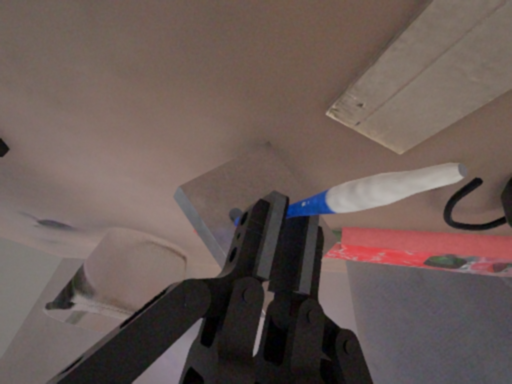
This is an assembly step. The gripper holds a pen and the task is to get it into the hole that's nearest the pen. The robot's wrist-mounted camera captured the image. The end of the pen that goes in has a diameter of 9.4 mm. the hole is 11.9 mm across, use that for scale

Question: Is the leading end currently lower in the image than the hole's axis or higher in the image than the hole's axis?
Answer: lower
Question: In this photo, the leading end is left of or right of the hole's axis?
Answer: left
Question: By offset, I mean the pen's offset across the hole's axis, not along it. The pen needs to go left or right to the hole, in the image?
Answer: Right
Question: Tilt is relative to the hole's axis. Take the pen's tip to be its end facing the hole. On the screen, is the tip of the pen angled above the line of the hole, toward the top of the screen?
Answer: Yes
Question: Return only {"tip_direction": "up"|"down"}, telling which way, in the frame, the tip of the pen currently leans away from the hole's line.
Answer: {"tip_direction": "up"}
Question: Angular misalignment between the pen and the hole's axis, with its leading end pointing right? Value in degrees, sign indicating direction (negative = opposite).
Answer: 3
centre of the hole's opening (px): (236, 215)
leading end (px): (234, 224)
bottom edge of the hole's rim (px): (236, 223)
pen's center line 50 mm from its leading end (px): (262, 217)
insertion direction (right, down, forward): [-0.45, 0.35, 0.82]
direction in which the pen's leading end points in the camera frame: [-0.39, 0.18, 0.90]
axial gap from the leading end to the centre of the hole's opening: 3.2 mm
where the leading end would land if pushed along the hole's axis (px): (233, 225)
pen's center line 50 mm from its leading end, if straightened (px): (267, 202)
